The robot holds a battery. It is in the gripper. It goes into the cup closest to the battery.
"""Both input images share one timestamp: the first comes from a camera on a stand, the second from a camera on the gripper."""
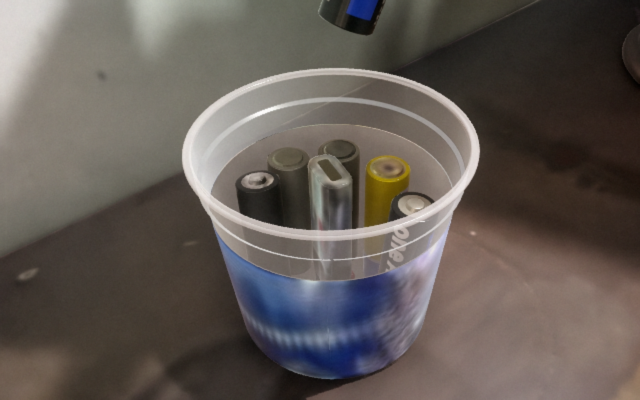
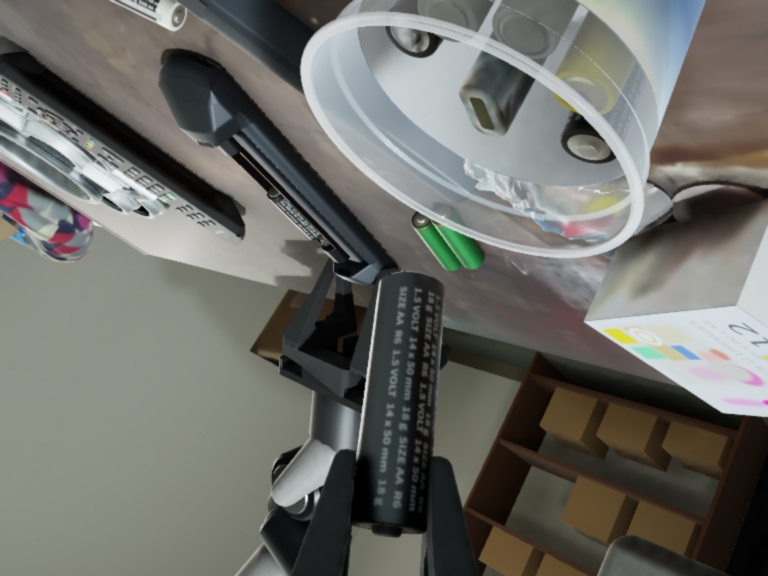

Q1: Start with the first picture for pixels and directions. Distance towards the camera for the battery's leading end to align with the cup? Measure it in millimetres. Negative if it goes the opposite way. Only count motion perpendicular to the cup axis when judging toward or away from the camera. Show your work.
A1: The first picture: leading end at (344, 25), cup at (329, 135)
The second picture: leading end at (412, 284), cup at (459, 158)
Let g be the gap along the axis, d the offset away from the first picture's camera, and s the offset to the right in the first picture
s ≈ 4.3 mm
In the first picture it looks 26.4 mm out along the axis: 0.84 g + 0.55 d - 0.01 s = 26.4
In the second picture it looks 27.4 mm out along the axis: 0.89 g - 0.45 d - 0.07 s = 27.4
Solving: g = 31.3 mm, d = 0.3 mm
=> 0.3
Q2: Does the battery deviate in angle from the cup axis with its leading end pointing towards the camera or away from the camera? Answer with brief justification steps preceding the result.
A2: If it were straight, the battery would be seen about 68° from end-on
It's seen about 79° from end-on
Its rear end leans 79 - 68 = 11° away from the camera, so its leading end points towards the camera
=> towards
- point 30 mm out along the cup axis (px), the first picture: (327, 31)
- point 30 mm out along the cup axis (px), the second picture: (397, 271)
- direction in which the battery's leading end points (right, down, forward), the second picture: [0.11, -0.89, 0.44]
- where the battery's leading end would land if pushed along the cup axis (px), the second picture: (476, 165)
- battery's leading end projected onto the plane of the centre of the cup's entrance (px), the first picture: (344, 133)
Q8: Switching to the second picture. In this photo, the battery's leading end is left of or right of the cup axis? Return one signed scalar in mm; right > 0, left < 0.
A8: 4.2
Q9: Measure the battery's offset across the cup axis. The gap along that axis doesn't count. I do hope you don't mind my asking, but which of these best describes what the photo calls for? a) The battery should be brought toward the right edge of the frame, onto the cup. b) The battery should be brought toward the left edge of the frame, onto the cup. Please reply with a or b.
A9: b
